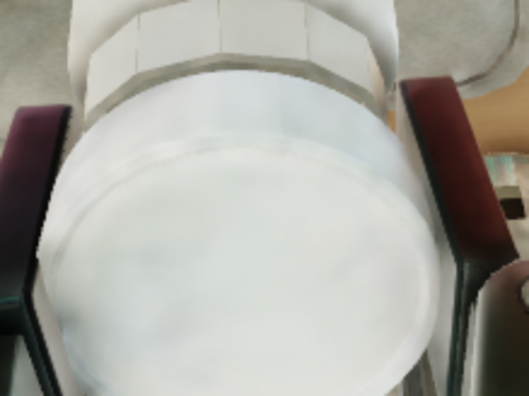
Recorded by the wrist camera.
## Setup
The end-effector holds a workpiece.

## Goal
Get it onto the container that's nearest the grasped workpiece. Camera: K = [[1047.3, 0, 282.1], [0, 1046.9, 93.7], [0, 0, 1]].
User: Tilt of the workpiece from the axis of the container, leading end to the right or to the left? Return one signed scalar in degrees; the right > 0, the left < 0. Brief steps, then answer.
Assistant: Leading end at [240, 231]
10 mm back along its center line: [241, 292]
If it were straight, that would be at [242, 316]
The difference has a component of 0.6 px to the left
At about 9.63 px/mm, that's 0.6 / 9.63 = 0.1 mm
Its back end leans asin(0.1 / 10) = 1° that way, so its leading end points to the right
So: 1
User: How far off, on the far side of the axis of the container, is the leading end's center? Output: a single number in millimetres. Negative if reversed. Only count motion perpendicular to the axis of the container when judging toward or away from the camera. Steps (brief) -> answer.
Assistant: Leading end at [240, 231], container at [235, 147]
Gap along the axis ≈ 10.9 mm
Pushed straight on, it lands at [237, 149]
Its miss has a component of 2.0 px further from the camera
Scale that way ≈ 4.64 px/mm
Offset = 2.0 / 4.64 = 0.4 mm
So: 0.4
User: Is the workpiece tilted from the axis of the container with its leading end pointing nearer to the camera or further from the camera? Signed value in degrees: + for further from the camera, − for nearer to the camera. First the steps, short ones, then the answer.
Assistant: If it were straight, the workpiece would be seen about 62° from end-on
It's seen about 38° from end-on
Its back end leans 62 - 38 = 24° nearer to the camera, so its leading end points further from the camera
So: 24
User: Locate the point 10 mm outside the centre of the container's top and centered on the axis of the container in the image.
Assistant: [237, 223]
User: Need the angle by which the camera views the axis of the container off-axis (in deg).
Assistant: 57
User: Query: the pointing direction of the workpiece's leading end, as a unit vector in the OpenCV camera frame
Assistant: [-0.05, -0.51, 0.86]
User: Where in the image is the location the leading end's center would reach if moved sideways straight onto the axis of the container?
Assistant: [237, 230]
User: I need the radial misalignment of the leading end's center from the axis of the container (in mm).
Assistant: 0.5
